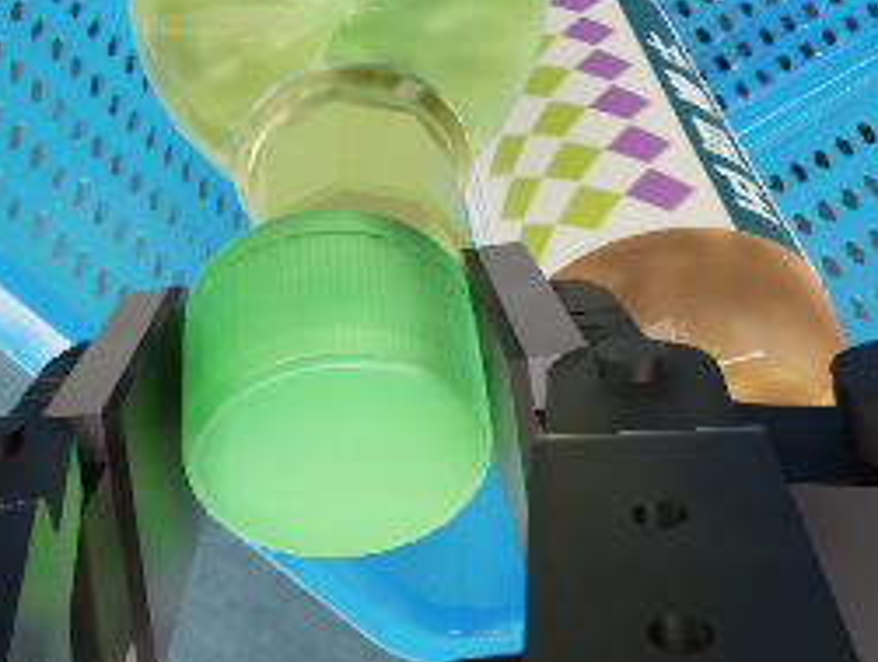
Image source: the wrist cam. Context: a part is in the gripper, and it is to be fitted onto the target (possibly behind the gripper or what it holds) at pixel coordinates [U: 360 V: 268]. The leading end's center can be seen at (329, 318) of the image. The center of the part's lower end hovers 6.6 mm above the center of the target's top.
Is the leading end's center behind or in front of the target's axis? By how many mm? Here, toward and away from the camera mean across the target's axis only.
Behind, 0.7 mm
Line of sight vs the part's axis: 46 deg
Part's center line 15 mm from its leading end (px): (336, 435)
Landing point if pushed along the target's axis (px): (327, 275)
